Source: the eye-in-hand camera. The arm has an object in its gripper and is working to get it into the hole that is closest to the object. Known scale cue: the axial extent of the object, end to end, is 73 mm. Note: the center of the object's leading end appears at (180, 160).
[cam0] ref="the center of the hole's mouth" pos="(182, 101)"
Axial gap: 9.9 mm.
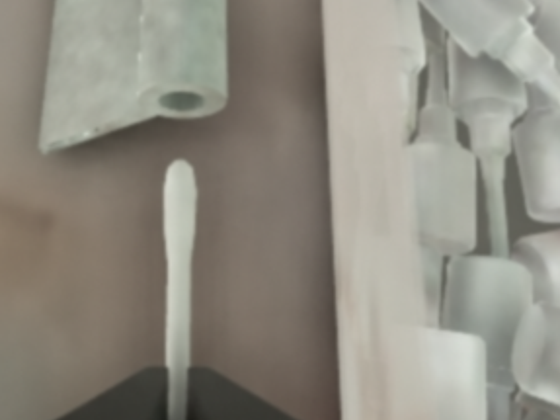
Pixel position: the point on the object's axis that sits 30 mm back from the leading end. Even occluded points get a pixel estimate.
(177, 414)
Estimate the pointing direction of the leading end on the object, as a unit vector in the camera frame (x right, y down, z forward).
[0.00, -0.95, 0.32]
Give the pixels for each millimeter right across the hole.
7.0
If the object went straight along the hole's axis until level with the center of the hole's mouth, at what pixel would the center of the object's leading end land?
(181, 91)
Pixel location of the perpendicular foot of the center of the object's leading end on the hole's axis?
(180, 168)
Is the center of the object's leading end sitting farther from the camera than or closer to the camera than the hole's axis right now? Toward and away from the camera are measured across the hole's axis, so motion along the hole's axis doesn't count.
Closer
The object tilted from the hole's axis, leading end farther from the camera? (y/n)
No
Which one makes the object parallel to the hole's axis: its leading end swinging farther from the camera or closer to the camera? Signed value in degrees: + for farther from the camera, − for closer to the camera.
+8
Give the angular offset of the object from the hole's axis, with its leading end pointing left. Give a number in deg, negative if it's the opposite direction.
0
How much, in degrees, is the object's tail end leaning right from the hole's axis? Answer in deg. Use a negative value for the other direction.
0
